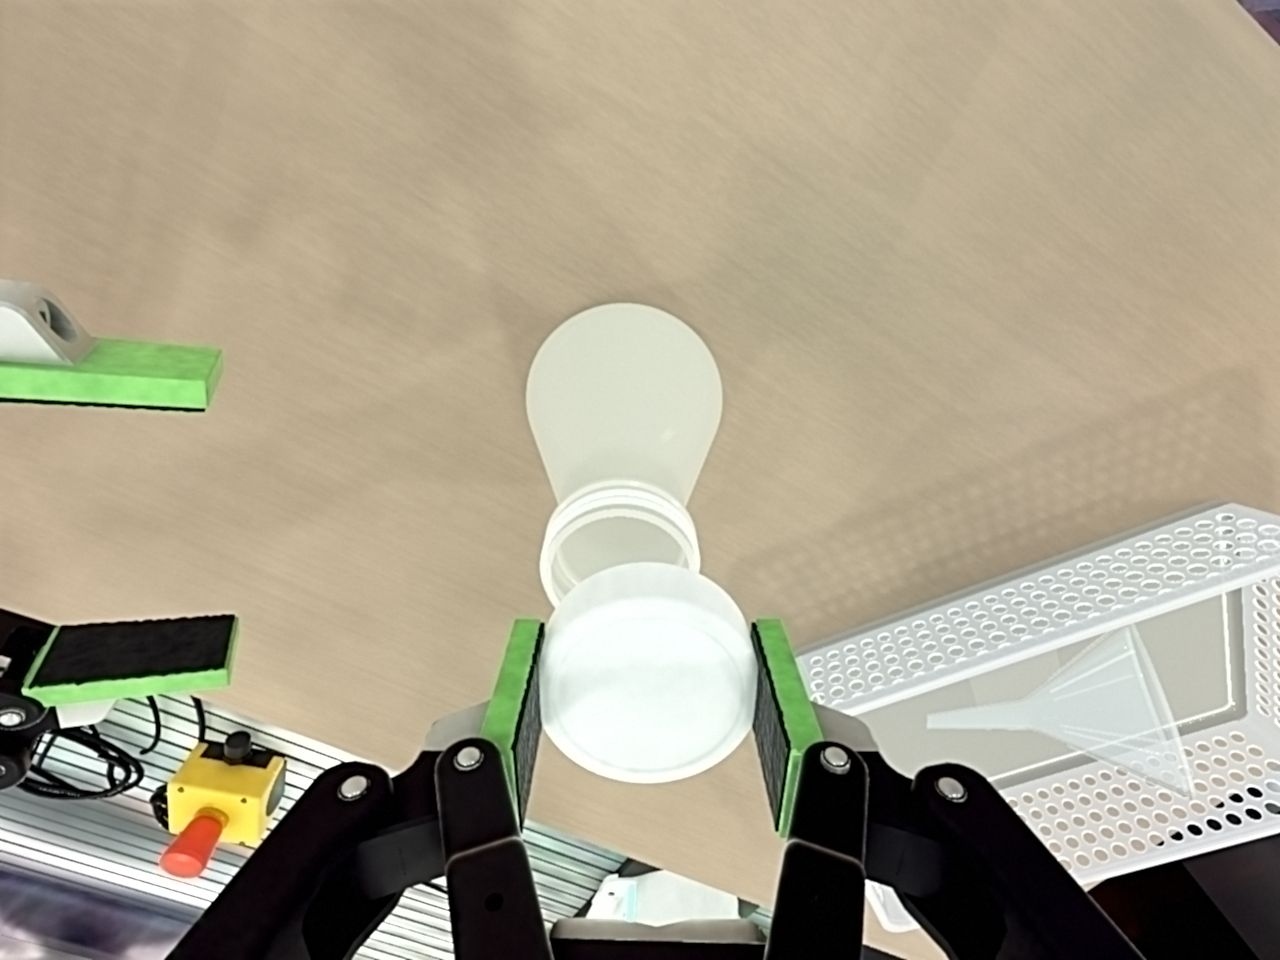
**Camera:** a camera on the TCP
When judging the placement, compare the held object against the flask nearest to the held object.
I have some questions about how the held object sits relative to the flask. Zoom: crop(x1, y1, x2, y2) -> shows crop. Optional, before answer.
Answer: crop(470, 380, 840, 750)
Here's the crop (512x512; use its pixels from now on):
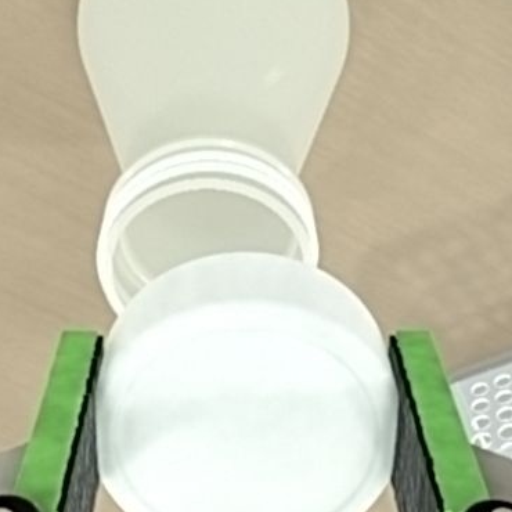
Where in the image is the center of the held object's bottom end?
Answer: [244, 375]
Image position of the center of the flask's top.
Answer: [209, 273]
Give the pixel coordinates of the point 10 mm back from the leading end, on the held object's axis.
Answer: [245, 409]
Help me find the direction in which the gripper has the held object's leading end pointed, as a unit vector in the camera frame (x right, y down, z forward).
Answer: [-0.01, -0.36, 0.93]
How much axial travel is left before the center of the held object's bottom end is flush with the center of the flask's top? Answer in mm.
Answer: 23.3 mm
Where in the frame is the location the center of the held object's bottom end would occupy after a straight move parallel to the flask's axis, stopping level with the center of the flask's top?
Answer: [242, 301]
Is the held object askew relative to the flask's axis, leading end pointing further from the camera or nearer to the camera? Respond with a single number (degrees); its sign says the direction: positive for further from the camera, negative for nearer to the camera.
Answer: 5
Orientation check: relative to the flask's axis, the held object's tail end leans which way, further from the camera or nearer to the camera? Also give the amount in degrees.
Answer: nearer, 5 degrees
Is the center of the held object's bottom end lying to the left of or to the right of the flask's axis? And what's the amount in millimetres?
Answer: right, 6.9 mm
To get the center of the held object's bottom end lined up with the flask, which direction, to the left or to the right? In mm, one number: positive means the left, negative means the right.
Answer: 6.9
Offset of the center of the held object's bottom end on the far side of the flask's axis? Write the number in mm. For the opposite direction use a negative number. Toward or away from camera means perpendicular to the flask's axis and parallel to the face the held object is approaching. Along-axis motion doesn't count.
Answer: 7.3
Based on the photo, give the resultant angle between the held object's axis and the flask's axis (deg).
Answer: 5 degrees
